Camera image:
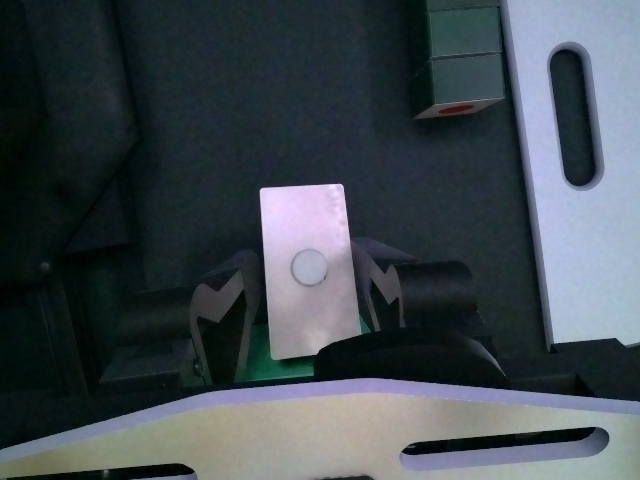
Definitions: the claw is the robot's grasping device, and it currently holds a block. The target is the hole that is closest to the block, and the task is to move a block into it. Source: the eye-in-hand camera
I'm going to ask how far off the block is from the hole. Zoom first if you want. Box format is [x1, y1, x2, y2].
[160, 80, 450, 370]
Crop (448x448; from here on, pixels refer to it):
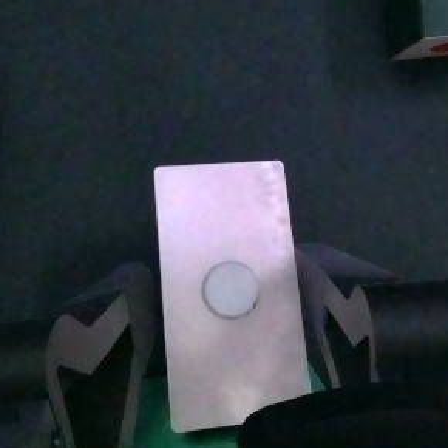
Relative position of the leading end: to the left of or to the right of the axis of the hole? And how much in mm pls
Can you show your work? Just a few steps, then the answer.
Leading end at (238, 421), hole at (236, 426)
Gap along the axis ≈ 2.3 mm
Pushed straight in, it lands at (239, 429)
Its miss has a component of 2.0 px to the right
Scale that way ≈ 3.58 px/mm
Offset = 2.0 / 3.58 = 0.6 mm
=> 0.6 mm right
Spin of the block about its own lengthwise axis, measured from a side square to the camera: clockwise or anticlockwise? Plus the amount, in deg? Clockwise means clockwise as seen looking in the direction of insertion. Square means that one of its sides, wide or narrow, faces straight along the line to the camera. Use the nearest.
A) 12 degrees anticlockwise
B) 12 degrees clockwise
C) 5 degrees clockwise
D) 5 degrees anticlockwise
D
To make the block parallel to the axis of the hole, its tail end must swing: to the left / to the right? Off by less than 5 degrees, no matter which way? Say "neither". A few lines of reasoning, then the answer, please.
Leading end at (238, 421)
50 mm back along its center line: (224, 243)
If it were straight, that would be at (221, 242)
The difference has a component of 2.8 px to the right
At about 3.58 px/mm, that's 2.8 / 3.58 = 0.8 mm
Its tail end leans asin(0.8 / 50) = 1° that way, so its leading end points to the left
=> neither
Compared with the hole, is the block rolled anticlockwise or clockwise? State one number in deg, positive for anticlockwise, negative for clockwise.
4
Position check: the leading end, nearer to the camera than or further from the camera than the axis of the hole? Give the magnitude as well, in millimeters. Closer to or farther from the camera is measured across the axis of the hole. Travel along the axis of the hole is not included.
2.8 mm nearer
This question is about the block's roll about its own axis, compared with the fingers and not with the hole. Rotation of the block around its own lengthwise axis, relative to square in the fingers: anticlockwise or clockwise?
Anticlockwise
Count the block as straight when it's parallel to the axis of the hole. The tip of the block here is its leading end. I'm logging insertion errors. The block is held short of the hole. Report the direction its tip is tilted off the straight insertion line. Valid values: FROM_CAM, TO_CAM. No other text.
TO_CAM
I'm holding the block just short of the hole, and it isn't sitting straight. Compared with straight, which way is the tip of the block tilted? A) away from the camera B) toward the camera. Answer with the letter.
B
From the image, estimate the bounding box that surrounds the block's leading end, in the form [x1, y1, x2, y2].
[171, 411, 311, 433]
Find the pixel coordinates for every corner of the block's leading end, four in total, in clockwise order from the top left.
(171, 423), (296, 411), (311, 419), (171, 433)
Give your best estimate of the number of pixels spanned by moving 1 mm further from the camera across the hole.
1.2
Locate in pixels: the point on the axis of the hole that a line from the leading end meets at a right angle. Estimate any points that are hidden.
(236, 418)
